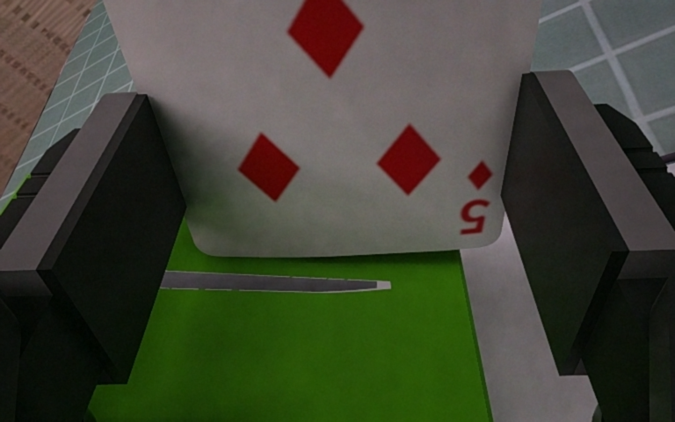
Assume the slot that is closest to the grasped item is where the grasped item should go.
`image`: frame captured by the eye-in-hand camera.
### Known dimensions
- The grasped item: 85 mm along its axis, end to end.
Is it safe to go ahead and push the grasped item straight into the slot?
No. Swing the grasped item's rear end 8 deg right, pivoting on its leading end. Move the grasped item 23 mm left and 3 mm to the near side. Then guide it straight in.

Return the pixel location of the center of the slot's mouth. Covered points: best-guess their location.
(217,281)

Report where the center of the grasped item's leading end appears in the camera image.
(345,253)

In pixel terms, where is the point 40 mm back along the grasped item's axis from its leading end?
(326,46)

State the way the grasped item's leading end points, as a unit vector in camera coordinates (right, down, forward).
[0.07, 0.74, 0.67]

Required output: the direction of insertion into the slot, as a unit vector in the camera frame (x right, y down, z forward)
[-0.06, 0.73, 0.68]

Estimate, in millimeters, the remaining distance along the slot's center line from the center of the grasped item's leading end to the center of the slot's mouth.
3 mm

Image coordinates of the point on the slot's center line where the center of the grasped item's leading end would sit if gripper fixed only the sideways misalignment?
(215,269)

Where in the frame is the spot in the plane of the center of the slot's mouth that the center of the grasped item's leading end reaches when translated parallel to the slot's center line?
(344,265)
